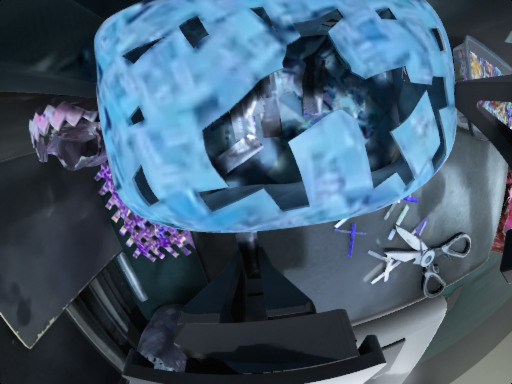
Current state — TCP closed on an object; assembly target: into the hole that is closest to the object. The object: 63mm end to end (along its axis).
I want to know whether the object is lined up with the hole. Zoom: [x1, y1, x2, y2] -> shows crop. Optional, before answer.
[200, 210, 310, 320]
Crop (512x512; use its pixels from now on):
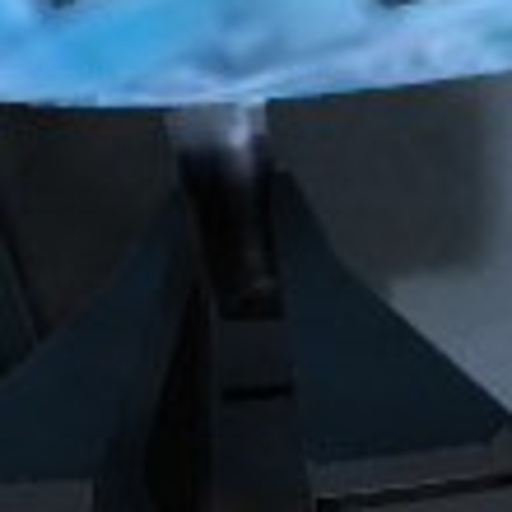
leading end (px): (260, 319)
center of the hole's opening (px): (270, 392)
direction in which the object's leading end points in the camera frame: [0.10, 0.80, 0.59]
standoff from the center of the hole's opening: 9 mm
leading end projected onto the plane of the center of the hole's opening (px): (265, 354)
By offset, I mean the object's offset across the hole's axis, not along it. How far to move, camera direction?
10 mm toward the camera.
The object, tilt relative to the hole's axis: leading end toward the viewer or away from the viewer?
away
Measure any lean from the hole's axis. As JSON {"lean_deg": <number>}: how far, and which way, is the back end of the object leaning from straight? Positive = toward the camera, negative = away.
{"lean_deg": 19.5}
